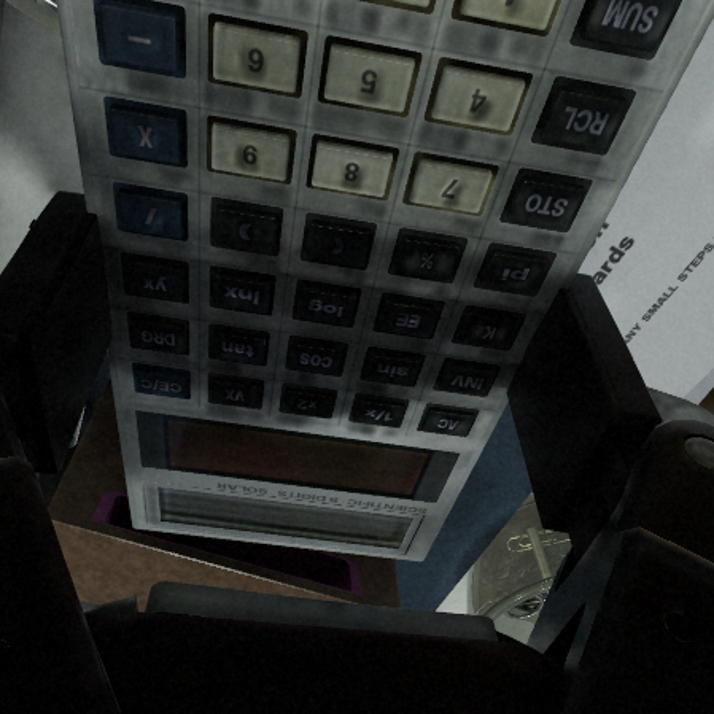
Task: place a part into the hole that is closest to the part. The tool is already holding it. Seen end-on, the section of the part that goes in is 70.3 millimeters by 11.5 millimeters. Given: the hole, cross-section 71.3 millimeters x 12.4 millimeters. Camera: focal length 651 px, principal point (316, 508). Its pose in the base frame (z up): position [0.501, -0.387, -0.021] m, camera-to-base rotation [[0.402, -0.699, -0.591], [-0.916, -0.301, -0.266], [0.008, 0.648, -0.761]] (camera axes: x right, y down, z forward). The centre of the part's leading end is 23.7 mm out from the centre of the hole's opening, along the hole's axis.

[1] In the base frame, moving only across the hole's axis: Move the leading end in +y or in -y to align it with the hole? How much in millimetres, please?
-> 5.6 mm +y
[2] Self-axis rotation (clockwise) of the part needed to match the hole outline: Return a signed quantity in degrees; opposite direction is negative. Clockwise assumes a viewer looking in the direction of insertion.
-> +1
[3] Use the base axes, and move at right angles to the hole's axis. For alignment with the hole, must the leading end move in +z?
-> No
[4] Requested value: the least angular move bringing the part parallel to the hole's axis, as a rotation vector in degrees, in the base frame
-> [0, 14, -14]
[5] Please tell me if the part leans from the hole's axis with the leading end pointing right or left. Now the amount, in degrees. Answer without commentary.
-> 10 deg right
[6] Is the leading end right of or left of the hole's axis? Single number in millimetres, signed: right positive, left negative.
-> +9.1
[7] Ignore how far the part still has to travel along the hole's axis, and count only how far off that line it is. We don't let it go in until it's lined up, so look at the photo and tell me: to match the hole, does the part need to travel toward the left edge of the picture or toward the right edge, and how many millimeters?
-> Toward the left edge, 9.1 mm
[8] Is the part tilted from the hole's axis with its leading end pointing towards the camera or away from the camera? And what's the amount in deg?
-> 17 deg away
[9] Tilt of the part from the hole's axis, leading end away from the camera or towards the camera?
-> Away
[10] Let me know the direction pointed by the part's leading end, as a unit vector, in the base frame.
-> [-0.94, -0.26, -0.23]
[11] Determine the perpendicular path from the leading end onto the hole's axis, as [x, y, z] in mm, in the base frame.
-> [-0.1, 5.6, -15.3]
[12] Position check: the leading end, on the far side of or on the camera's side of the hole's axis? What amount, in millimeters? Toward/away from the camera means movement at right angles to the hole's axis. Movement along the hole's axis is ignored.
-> 13.5 mm to the camera's side
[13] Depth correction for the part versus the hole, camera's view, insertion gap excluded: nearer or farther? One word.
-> farther
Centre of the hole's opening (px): (236, 543)
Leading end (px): (282, 527)
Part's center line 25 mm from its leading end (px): (294, 462)
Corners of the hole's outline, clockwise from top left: (115, 493), (350, 561), (352, 591), (104, 523)
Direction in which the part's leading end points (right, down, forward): [-0.15, 0.58, 0.80]
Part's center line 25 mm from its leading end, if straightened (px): (321, 450)
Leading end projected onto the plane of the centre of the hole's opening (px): (251, 588)
